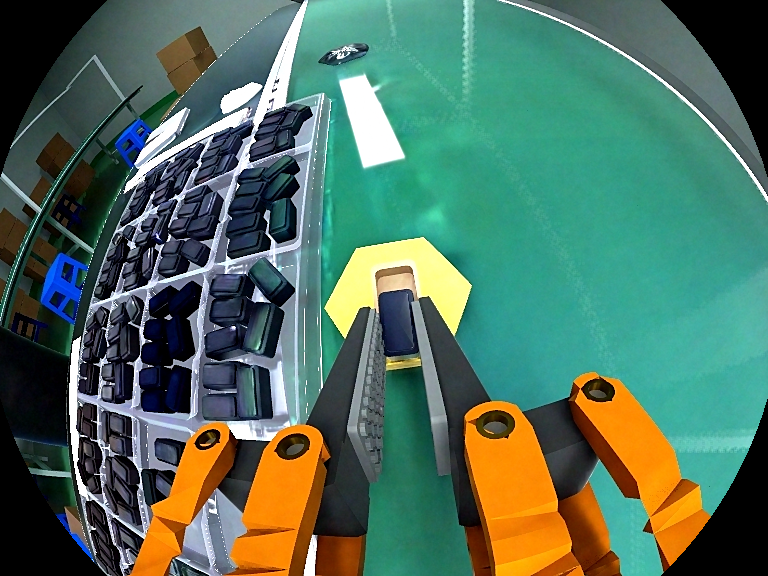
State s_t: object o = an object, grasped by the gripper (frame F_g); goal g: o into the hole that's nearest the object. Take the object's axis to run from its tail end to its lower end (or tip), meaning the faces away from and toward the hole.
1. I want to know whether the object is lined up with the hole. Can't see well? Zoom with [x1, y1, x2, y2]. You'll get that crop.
[280, 200, 550, 470]
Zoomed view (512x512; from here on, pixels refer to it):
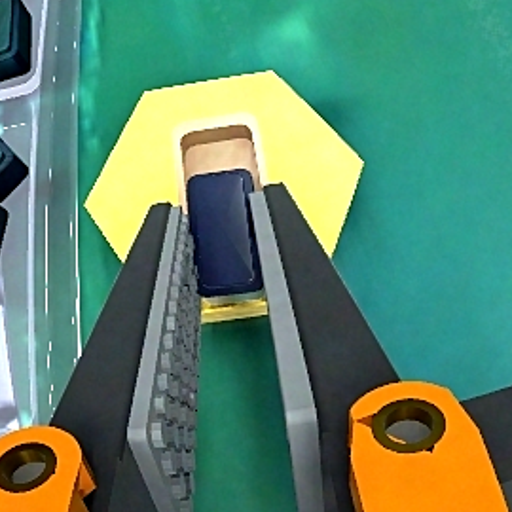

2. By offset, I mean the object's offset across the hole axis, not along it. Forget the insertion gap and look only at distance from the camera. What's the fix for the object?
Move it away from the camera.

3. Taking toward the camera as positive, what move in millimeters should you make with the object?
-16 mm

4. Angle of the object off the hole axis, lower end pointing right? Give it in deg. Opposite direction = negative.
1

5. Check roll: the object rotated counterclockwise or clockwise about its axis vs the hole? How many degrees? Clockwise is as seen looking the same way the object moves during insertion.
clockwise, 1°

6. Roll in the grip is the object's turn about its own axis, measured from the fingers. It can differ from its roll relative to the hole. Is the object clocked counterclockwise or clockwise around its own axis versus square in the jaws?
clockwise
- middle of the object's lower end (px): (229, 244)
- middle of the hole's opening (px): (222, 183)
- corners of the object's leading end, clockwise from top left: (193, 193), (254, 185), (268, 298), (203, 306)
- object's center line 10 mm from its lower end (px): (224, 232)
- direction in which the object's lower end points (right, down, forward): [0.16, 0.40, 0.90]
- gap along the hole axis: 1 mm
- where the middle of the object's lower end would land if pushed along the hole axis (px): (230, 246)
